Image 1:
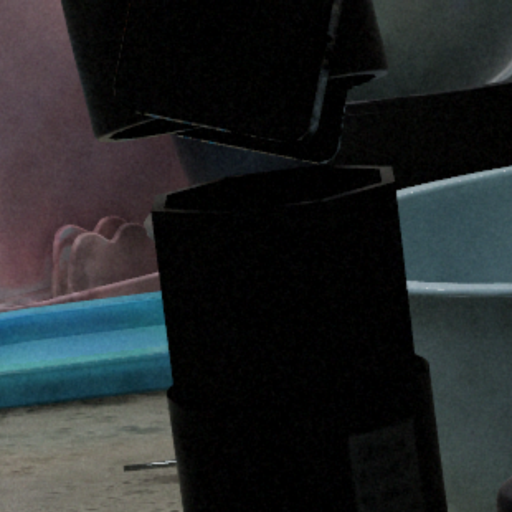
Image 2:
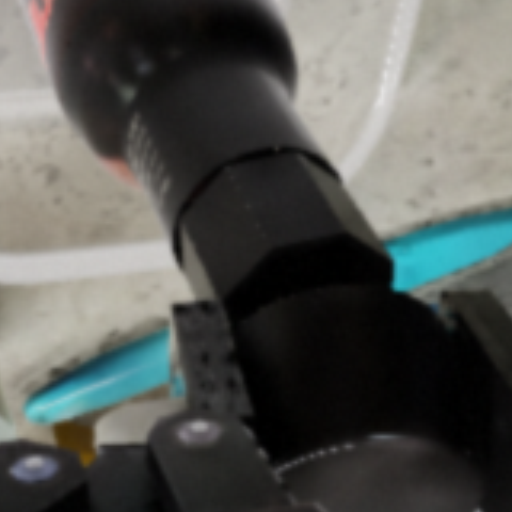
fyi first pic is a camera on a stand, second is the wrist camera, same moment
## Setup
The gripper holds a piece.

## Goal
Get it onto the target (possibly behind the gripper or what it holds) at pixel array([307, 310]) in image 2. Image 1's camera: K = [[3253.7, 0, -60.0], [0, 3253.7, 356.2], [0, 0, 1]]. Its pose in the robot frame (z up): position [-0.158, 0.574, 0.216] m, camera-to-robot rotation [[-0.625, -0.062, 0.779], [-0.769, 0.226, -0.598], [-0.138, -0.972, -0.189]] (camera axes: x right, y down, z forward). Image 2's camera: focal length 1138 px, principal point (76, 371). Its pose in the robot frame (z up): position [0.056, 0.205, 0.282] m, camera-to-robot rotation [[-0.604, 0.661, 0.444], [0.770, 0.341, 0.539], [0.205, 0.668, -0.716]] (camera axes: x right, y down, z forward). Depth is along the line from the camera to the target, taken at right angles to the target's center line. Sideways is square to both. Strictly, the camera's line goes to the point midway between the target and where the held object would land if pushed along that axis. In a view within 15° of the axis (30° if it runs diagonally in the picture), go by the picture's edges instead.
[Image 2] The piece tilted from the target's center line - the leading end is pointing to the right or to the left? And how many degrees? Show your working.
Leading end at (327, 363)
20 mm back along its center line: (351, 476)
If it were straight, that would be at (381, 462)
The difference has a component of 33.7 px to the left
At about 7.55 px/mm, that's 33.7 / 7.55 = 4.5 mm
Its rear end leans asin(4.5 / 20) = 13° that way, so its leading end points to the right
Answer: right, 13°
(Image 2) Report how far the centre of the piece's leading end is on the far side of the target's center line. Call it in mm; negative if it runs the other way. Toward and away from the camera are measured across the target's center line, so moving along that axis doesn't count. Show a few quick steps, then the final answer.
Image 2: leading end at (327, 363), target at (307, 310)
Image 1: leading end at (242, 107), target at (271, 188)
Let g be the gap along the axis, d the offset away from image 2's camera, and s the offset to the right in image 2
s ≈ -1.1 mm
In image 2 it looks 8.2 mm out along the axis: 0.72 g + 0.69 d = 8.2
In image 1 it looks 9.4 mm out along the axis: 0.99 g - 0.05 d - 0.14 s = 9.4
Solving: g = 9.4 mm, d = 2.0 mm
Answer: +2.0
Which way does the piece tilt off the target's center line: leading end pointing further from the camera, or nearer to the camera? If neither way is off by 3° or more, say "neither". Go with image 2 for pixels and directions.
neither
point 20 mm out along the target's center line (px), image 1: (250, 12)
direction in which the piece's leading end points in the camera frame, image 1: [0.22, 0.98, -0.02]
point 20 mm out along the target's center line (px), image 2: (357, 401)
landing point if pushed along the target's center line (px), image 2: (305, 322)
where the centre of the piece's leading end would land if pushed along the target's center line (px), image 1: (252, 190)
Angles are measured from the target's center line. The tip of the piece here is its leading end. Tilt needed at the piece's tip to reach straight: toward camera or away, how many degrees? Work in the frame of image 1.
Away, 12°
